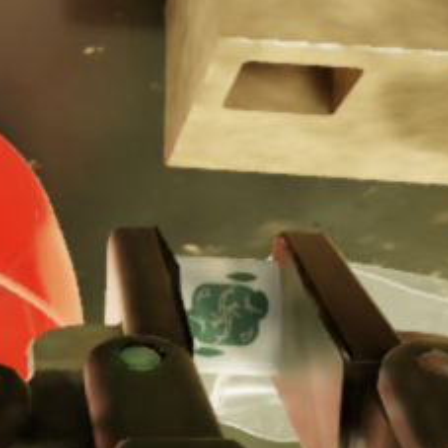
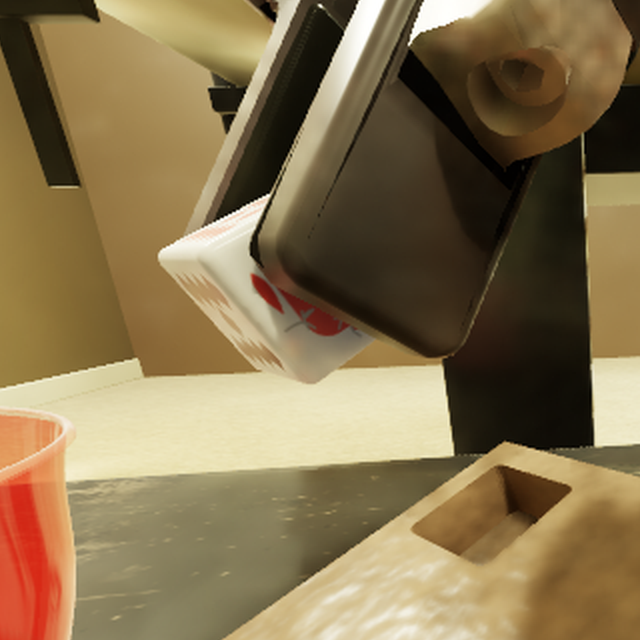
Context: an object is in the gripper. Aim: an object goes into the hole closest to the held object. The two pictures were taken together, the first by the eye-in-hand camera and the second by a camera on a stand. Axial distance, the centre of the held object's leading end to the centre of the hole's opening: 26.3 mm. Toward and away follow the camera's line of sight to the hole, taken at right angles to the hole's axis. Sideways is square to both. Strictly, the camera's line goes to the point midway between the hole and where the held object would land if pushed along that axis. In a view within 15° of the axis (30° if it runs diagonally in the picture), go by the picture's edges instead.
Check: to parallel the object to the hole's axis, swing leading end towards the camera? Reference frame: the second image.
Yes
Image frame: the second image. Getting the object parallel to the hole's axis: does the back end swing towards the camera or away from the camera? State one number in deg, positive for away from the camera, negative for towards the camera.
5
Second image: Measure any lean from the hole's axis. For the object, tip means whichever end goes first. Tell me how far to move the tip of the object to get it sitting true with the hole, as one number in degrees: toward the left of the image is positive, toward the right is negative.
9°
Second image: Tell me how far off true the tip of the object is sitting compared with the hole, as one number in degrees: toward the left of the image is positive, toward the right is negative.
-9°
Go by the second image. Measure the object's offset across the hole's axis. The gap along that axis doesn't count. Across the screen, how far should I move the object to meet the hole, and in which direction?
8.4 mm to the right
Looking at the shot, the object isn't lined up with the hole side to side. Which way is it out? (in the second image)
Left
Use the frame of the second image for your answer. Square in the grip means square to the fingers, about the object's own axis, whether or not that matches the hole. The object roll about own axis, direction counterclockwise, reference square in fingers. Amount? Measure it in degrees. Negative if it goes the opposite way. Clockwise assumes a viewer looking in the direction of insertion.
0
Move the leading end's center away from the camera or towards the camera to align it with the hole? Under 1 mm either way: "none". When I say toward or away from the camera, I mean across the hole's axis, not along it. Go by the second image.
Towards
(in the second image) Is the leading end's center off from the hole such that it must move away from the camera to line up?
No
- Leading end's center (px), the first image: (214, 262)
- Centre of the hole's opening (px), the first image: (290, 89)
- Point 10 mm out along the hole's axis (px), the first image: (291, 151)
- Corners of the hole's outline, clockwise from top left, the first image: (243, 60), (367, 68), (332, 116), (219, 108)
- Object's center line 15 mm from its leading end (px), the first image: (213, 367)
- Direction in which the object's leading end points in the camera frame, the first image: [0.05, -0.98, 0.19]
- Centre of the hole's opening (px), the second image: (491, 508)
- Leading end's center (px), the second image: (338, 342)
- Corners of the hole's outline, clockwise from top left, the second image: (406, 529), (497, 463), (576, 487), (482, 568)
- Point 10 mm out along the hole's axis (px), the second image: (465, 449)
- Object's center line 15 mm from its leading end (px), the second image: (248, 222)
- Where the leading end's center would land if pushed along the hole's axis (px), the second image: (423, 509)
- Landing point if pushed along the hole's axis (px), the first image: (213, 97)
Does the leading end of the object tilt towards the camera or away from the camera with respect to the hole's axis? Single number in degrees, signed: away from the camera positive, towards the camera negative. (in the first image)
-11
